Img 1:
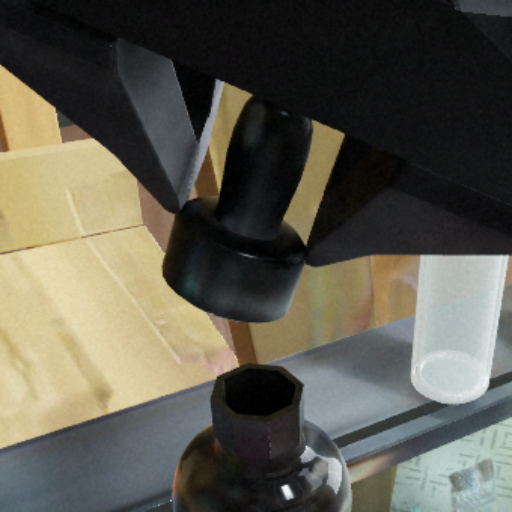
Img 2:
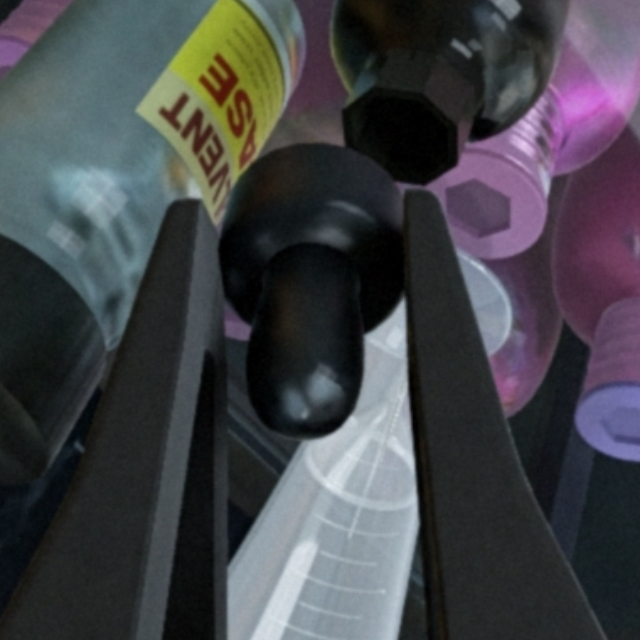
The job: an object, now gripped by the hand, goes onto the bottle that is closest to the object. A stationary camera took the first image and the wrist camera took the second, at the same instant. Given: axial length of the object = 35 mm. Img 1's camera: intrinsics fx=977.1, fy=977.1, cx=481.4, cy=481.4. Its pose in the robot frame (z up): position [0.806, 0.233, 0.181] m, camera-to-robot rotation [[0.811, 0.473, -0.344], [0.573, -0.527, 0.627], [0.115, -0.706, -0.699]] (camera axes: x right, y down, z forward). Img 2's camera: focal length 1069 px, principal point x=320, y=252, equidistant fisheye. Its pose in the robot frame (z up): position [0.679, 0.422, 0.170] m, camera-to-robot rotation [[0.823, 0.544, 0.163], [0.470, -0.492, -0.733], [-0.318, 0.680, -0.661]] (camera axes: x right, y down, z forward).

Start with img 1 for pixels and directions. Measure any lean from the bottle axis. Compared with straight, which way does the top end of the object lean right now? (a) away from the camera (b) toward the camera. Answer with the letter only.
a
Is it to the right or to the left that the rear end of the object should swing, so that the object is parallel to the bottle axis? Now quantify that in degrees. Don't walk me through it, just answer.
left, 19°
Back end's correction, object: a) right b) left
b
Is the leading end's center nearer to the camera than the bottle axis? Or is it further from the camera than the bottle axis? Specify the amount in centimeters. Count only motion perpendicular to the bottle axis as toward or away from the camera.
further, 0.32 cm
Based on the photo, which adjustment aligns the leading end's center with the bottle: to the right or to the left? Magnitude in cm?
right, 0.43 cm
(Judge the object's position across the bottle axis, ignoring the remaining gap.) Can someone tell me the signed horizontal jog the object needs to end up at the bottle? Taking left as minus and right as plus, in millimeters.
+4.3 mm
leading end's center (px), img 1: x=225, y=291
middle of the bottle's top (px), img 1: x=257, y=391
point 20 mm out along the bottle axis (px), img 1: x=252, y=300
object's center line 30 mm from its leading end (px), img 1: x=276, y=126
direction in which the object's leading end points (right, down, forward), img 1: [-0.40, 0.75, 0.53]
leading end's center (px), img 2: x=316, y=217
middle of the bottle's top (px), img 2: x=399, y=137
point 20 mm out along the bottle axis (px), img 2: x=355, y=237
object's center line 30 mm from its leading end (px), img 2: x=303, y=384
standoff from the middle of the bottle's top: 1.99 cm
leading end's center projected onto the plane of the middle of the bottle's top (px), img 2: x=363, y=119
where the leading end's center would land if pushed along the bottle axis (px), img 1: x=233, y=381
